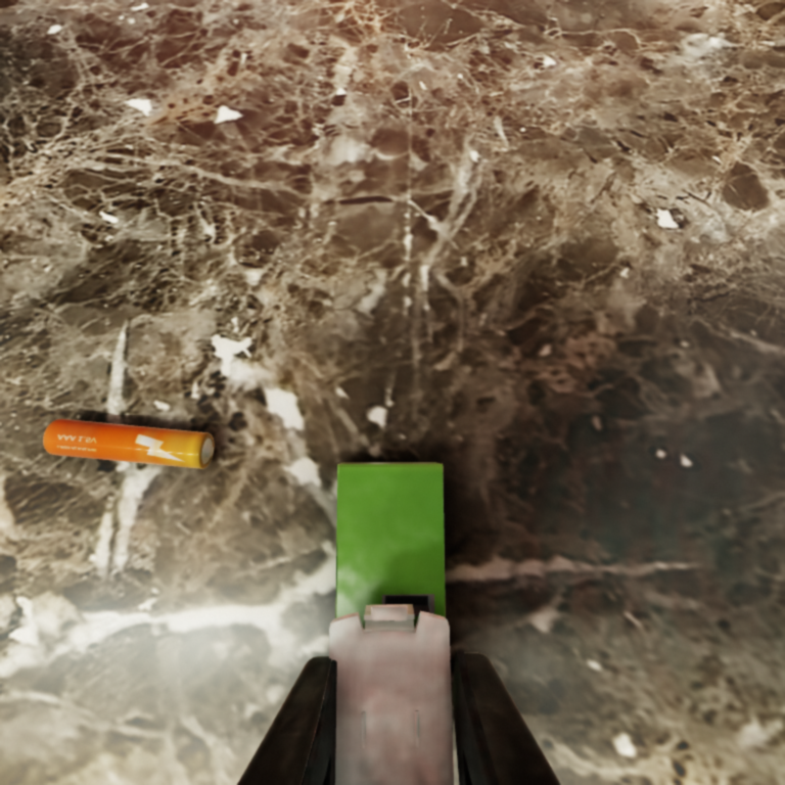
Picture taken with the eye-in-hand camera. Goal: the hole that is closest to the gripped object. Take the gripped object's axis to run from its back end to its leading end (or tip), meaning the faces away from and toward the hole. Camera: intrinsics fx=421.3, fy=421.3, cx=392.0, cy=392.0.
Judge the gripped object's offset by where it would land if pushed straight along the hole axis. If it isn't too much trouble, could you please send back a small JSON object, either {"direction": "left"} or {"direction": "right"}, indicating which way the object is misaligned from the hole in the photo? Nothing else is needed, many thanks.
{"direction": "left"}

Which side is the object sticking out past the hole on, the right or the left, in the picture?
left

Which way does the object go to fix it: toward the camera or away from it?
Away from the camera, 4 mm.
